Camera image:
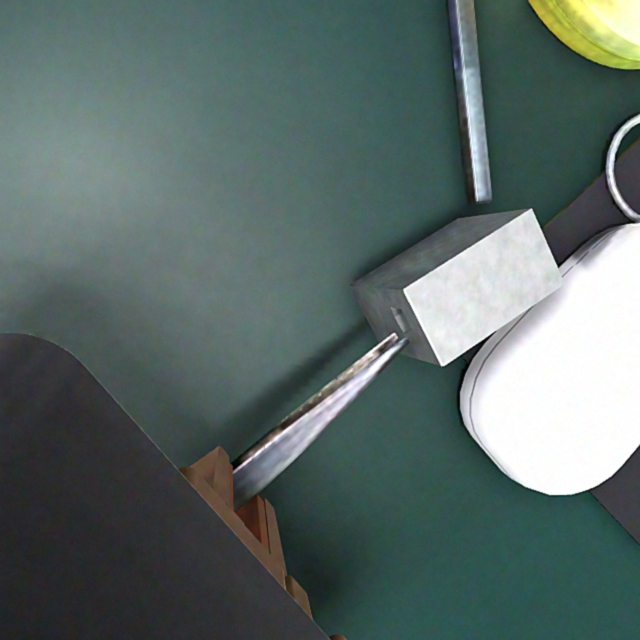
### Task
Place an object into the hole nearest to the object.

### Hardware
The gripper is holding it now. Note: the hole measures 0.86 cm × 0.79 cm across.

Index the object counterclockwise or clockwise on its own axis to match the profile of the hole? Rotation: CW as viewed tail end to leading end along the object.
Counterclockwise

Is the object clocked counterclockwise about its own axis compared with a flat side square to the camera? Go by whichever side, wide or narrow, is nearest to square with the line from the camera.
No

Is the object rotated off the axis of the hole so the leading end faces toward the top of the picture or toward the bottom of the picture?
Up

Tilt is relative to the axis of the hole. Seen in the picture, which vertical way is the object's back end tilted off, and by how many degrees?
Down, 8°

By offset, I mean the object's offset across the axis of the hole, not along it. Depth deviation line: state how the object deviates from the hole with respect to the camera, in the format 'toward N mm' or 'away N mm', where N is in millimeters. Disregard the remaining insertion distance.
away 3 mm

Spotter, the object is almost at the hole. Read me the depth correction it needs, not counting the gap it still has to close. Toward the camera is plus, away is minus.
+3 mm

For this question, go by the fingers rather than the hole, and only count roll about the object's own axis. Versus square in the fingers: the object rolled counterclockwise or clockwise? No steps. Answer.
Clockwise

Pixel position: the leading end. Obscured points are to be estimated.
[401, 337]

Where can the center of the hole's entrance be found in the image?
[401, 320]

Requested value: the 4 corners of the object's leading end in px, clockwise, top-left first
[393, 332], [407, 338], [410, 342], [396, 337]

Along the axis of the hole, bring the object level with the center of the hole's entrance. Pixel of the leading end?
[406, 334]

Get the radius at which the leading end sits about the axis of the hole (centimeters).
0.5
